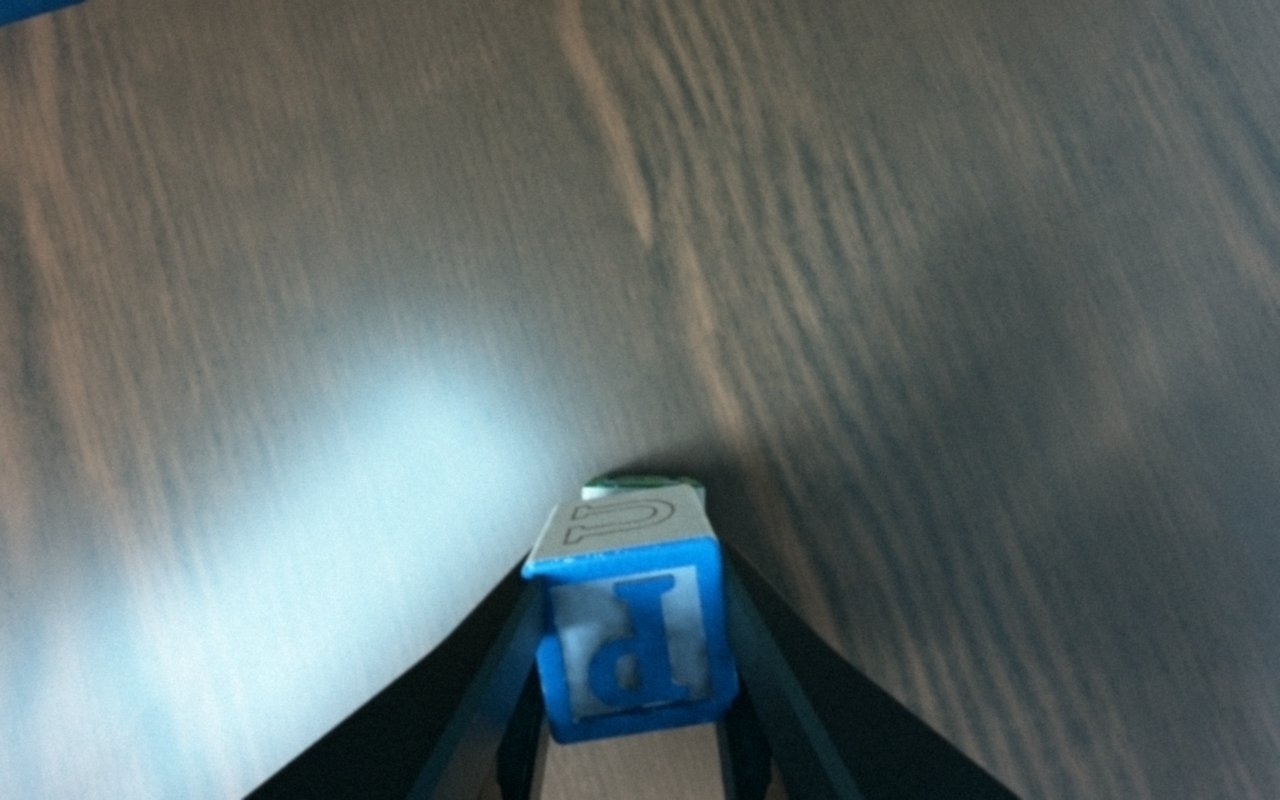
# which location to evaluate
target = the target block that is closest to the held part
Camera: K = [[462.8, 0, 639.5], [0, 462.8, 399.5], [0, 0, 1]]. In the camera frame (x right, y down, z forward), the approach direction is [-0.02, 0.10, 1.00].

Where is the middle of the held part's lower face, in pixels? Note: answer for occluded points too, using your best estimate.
(633, 559)
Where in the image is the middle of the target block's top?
(643, 547)
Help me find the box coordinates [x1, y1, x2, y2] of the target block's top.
[580, 484, 706, 613]
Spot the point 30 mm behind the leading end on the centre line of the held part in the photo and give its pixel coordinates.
(633, 643)
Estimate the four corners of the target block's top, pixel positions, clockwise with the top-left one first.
(582, 484), (704, 484), (706, 613), (580, 613)
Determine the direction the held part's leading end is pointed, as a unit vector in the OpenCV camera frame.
[-0.02, -0.09, 1.00]
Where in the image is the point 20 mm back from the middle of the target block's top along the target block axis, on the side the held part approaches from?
(646, 569)
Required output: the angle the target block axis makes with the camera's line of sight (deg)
12°
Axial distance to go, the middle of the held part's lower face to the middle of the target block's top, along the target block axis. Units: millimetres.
Unclear from nearly end-on: roughly 7 to 19 mm. A look from the side would help.
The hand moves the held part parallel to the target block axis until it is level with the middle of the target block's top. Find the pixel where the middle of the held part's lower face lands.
(632, 547)
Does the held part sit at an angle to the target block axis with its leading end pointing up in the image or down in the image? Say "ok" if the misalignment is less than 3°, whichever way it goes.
up
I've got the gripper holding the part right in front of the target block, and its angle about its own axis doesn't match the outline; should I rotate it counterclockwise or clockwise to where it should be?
Rotate it 9° clockwise.
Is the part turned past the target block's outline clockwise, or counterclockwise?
counterclockwise
